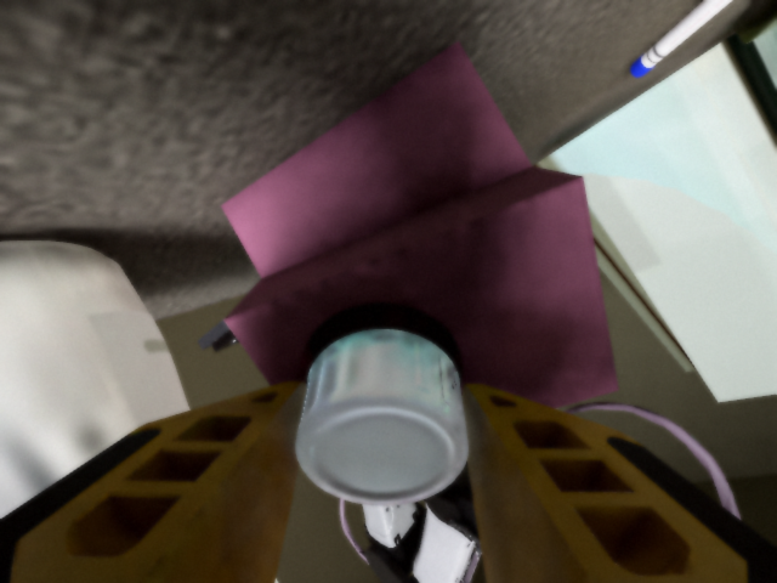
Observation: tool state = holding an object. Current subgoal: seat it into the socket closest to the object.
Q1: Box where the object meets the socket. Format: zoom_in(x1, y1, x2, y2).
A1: zoom_in(240, 200, 560, 520)
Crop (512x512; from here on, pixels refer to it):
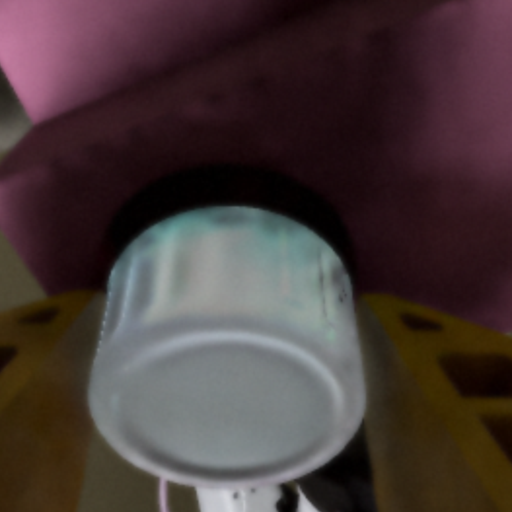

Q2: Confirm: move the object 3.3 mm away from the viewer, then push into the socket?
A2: No. That move goes the wrong way. Tilt the object's rear end 4.0 deg toward the viewer, pivoting on its leading end. Shift the object 3.3 mm toward the viewer. Then guide it straight in.

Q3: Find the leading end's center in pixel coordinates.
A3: [229, 304]

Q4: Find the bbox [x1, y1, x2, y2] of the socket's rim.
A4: [96, 164, 357, 373]

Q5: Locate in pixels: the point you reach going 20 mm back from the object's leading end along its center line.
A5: [227, 398]

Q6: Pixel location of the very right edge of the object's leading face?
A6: [350, 307]

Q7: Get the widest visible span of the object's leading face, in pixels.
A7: 243 px

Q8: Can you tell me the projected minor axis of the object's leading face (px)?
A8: 179 px

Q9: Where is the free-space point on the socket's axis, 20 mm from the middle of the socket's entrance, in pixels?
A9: [224, 361]

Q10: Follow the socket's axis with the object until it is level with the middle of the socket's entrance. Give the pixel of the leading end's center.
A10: [230, 293]

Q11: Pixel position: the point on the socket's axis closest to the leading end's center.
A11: [226, 290]

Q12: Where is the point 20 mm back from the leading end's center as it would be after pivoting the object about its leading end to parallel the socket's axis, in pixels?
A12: [227, 392]
